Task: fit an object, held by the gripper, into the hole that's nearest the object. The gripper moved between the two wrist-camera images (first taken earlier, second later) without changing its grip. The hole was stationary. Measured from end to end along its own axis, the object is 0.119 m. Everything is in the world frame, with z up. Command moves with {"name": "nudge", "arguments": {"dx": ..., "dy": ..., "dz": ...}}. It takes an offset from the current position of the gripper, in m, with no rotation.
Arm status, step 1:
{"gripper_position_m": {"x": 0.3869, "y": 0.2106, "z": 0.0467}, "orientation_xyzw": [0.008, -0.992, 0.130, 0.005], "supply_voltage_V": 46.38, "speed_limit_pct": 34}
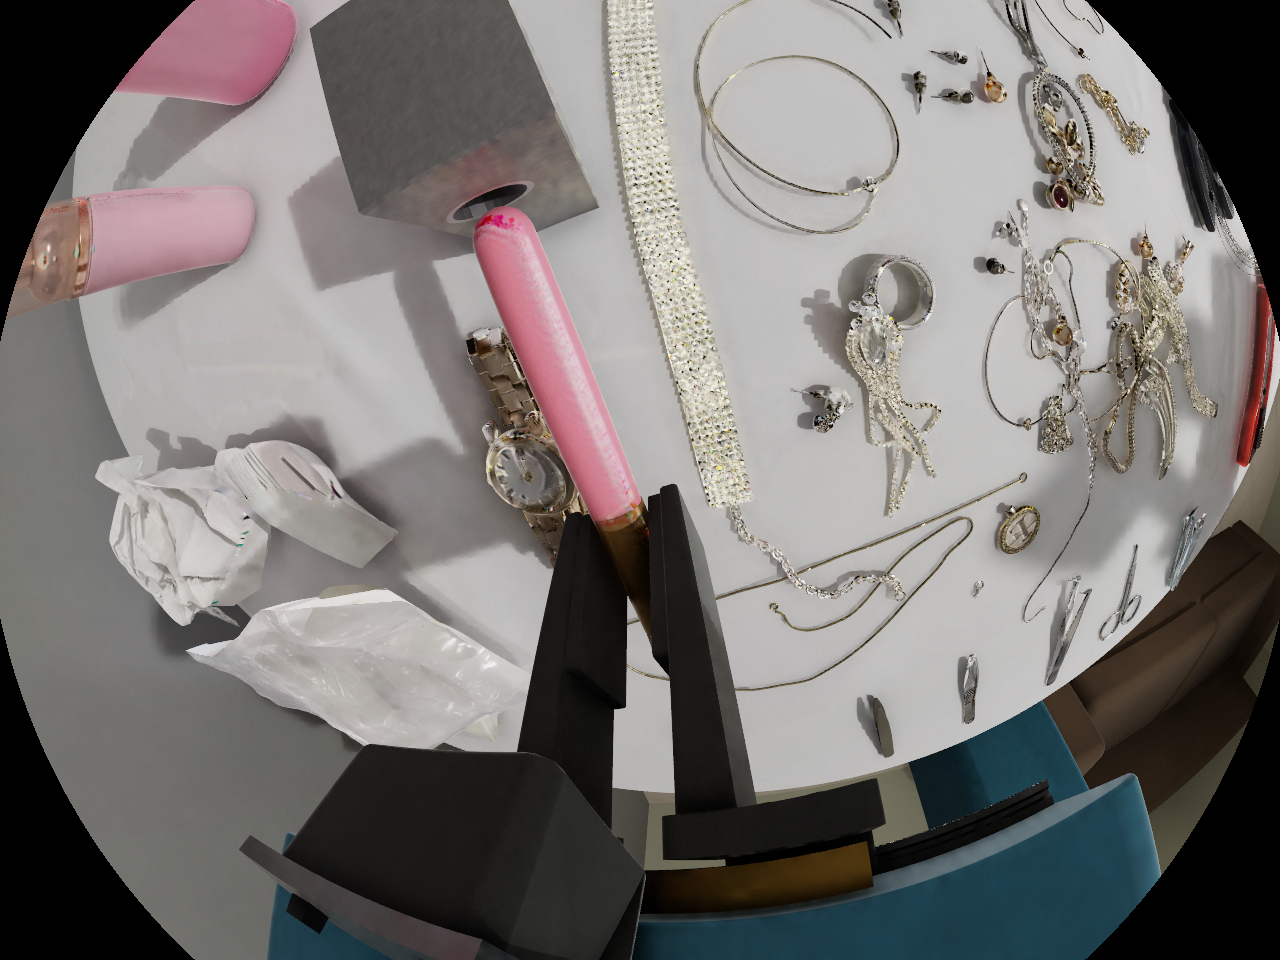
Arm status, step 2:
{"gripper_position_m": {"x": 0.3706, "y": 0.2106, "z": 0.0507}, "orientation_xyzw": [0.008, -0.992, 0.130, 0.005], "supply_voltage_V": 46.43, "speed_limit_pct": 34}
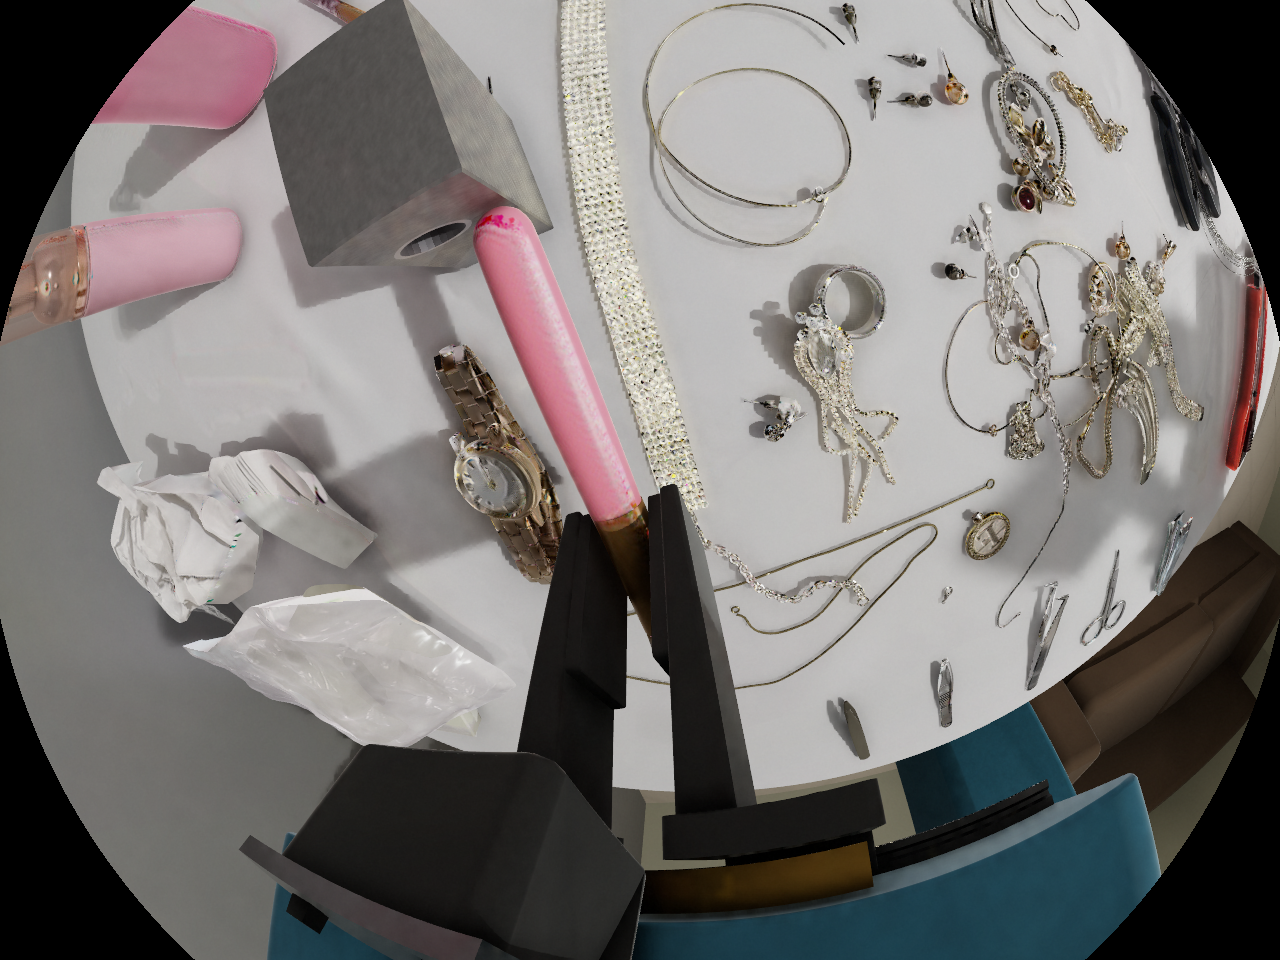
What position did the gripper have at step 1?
{"x": 0.3869, "y": 0.2106, "z": 0.0467}

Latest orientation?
[0.008, -0.992, 0.130, 0.005]

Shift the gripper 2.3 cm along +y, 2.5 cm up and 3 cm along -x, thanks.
{"name": "nudge", "arguments": {"dx": -0.0300, "dy": 0.0230, "dz": 0.0250}}
